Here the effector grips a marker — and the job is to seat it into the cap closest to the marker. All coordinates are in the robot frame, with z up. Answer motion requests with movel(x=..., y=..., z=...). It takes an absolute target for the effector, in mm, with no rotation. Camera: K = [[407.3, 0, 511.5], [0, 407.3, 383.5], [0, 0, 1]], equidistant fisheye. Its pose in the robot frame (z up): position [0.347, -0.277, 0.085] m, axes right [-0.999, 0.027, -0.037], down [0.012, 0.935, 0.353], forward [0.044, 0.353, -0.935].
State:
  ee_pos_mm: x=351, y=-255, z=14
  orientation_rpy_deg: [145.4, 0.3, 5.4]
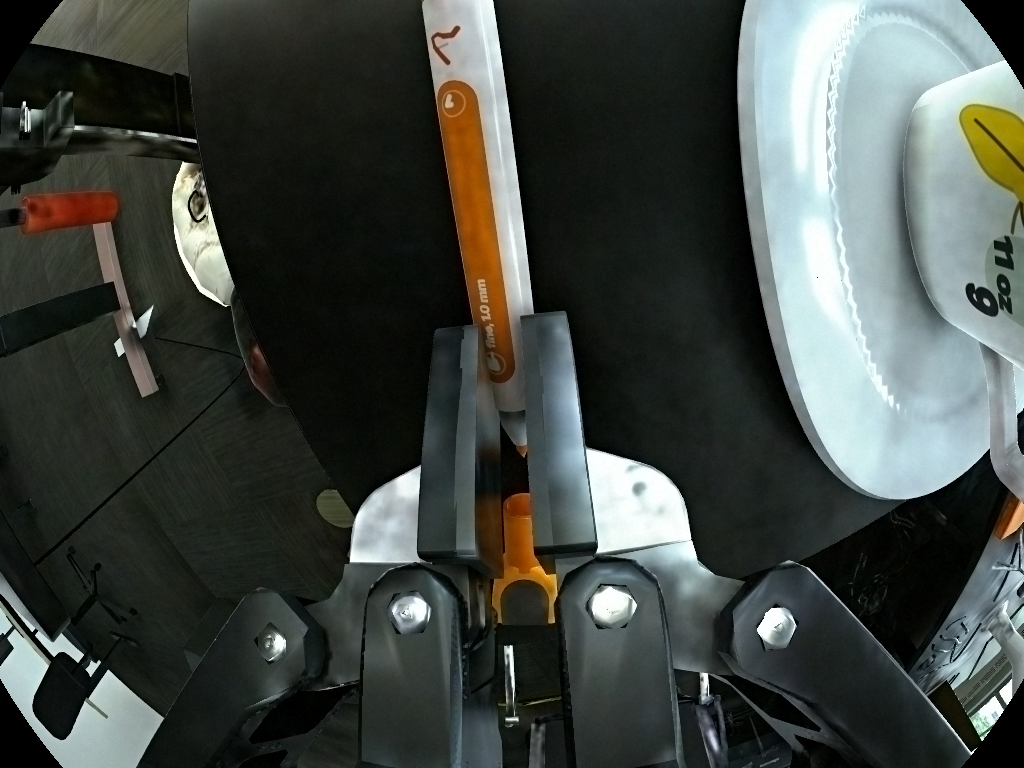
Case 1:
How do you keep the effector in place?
movel(x=351, y=-255, z=14)
